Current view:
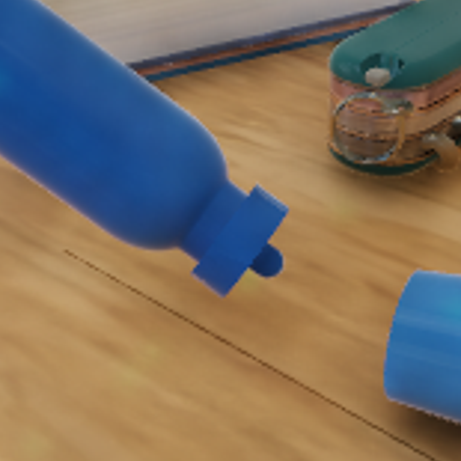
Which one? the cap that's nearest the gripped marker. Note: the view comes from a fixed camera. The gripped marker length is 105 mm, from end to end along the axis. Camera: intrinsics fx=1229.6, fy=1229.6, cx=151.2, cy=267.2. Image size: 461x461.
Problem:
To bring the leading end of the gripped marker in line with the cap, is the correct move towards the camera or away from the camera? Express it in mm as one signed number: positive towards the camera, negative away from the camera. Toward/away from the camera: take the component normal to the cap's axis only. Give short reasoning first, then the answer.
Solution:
Leading end at (281, 271), cap at (403, 334)
Gap along the axis ≈ 14.1 mm
Pushed straight in, it lands at (400, 297)
Its miss has a component of 10.9 px towards the camera
Scale that way ≈ 1.9 px/mm
Offset = 10.9 / 1.9 = 5.7 mm
So: -5.7
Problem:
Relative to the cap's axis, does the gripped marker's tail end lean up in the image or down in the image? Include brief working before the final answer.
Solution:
Leading end at (281, 271)
30 mm back along its center line: (71, 117)
If it were straight, that would be at (56, 222)
The difference has a component of 100.6 px up in the image
At about 8.31 px/mm, that's 100.6 / 8.31 = 12.1 mm
Its tail end leans asin(12.1 / 30) = 24° that way, so its leading end points down in the image
So: Up
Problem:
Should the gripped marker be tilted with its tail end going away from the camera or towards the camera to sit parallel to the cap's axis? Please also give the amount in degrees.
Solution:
22 degrees away
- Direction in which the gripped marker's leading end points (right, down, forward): [0.80, 0.59, -0.02]
